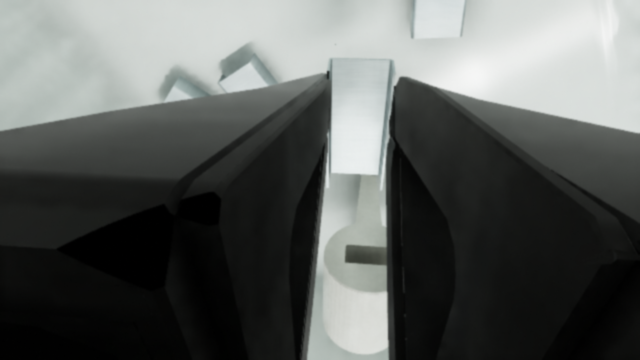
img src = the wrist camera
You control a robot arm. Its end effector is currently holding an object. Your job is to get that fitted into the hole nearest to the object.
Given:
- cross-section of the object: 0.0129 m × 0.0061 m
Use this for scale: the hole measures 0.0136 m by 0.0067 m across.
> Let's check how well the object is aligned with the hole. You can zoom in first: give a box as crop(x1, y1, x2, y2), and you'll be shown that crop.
crop(230, 0, 520, 290)
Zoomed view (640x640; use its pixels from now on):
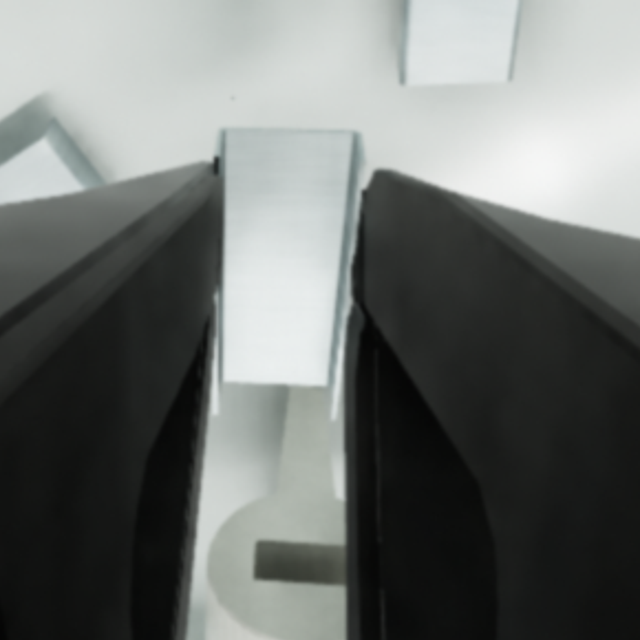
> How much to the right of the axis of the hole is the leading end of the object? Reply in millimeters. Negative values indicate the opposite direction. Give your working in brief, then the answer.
Leading end at (274, 398), hole at (306, 562)
Gap along the axis ≈ 28.9 mm
Pushed straight in, it lands at (261, 571)
Its miss has a component of 44.4 px to the left
Scale that way ≈ 7.82 px/mm
Offset = 44.4 / 7.82 = 5.7 mm
Final answer: -5.7
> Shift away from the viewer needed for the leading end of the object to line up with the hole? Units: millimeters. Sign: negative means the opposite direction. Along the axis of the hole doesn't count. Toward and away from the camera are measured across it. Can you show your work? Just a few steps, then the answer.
Leading end at (274, 398), hole at (306, 562)
Gap along the axis ≈ 28.9 mm
Pushed straight in, it lands at (261, 571)
Its miss has a component of 13.6 px toward the viewer
Scale that way ≈ 6.04 px/mm
Offset = 13.6 / 6.04 = 2.3 mm
Final answer: 2.3
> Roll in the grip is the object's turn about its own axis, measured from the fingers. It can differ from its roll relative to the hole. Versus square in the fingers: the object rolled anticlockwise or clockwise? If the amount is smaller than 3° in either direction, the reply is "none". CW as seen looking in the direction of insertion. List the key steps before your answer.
Across its leading end, its midline runs from (214, 396) to (334, 401)
Square in the fingers, that would run from (214, 396) to (334, 401)
So it's rolled about 0°
Final answer: none
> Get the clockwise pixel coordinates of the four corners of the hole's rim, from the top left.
(255, 539), (358, 546), (360, 587), (253, 579)
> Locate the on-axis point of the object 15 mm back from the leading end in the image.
(281, 281)
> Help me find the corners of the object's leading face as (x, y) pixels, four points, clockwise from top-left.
(216, 378), (333, 383), (335, 420), (213, 414)
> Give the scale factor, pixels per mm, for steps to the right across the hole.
7.8
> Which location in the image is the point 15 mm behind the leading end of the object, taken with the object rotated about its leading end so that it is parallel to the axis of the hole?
(283, 281)
